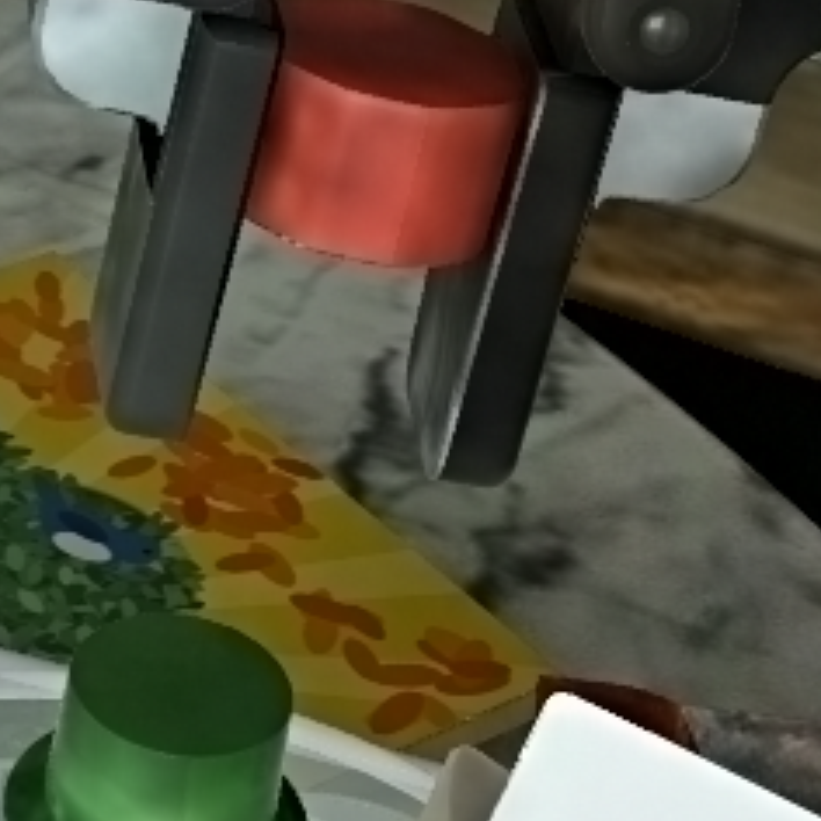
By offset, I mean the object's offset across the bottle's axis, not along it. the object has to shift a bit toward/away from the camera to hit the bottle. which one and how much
toward, 1.4 mm
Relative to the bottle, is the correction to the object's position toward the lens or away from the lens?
Toward the lens
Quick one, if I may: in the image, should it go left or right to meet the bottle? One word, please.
left
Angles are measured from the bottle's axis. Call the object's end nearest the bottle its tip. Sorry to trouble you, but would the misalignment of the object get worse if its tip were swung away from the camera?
No
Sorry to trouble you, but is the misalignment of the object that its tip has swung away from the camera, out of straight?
No
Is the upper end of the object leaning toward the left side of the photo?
No
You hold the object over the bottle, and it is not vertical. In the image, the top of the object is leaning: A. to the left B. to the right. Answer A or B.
B
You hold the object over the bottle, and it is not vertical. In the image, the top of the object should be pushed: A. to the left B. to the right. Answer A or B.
A
